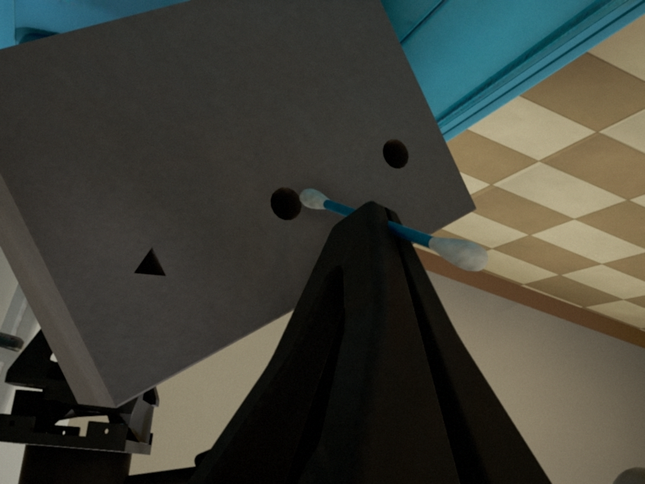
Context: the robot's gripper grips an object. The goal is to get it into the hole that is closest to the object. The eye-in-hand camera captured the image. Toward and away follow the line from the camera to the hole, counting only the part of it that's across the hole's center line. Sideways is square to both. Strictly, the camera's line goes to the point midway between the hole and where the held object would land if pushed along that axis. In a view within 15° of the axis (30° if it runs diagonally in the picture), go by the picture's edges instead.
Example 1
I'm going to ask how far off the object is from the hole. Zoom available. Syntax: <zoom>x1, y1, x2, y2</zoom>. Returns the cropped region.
<zoom>260, 130, 380, 250</zoom>
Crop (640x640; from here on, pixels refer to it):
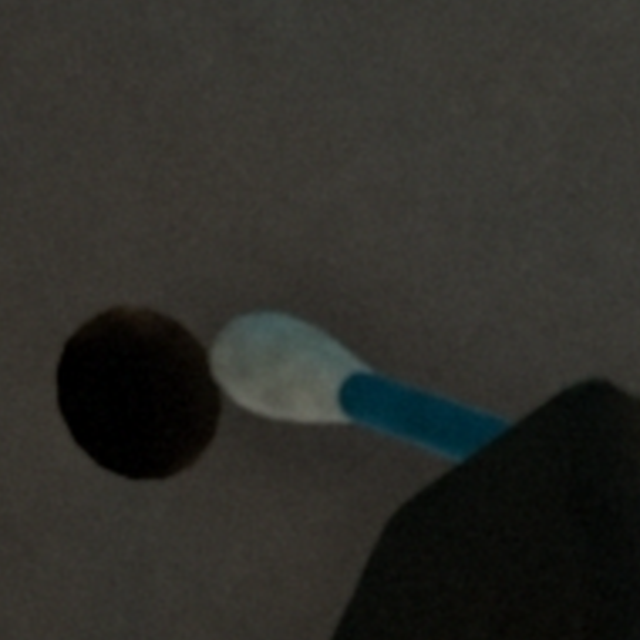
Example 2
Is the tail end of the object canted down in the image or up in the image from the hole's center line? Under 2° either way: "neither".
down
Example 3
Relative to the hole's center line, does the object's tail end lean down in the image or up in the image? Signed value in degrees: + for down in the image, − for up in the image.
17
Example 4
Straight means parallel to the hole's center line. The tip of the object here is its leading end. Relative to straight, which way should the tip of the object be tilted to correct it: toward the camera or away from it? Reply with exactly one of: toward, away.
toward
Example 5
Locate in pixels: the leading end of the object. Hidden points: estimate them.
(239, 351)
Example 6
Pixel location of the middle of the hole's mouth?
(139, 392)
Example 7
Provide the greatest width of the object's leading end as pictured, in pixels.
83 px
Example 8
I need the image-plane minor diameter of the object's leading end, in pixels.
75 px
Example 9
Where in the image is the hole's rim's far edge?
(210, 355)
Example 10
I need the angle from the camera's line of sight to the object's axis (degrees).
24°
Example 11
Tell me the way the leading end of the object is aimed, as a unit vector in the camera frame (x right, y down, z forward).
[-0.40, -0.20, 0.90]
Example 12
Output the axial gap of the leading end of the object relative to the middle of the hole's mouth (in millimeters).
10.5 mm
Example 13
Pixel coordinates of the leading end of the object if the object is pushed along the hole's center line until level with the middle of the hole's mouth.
(147, 400)
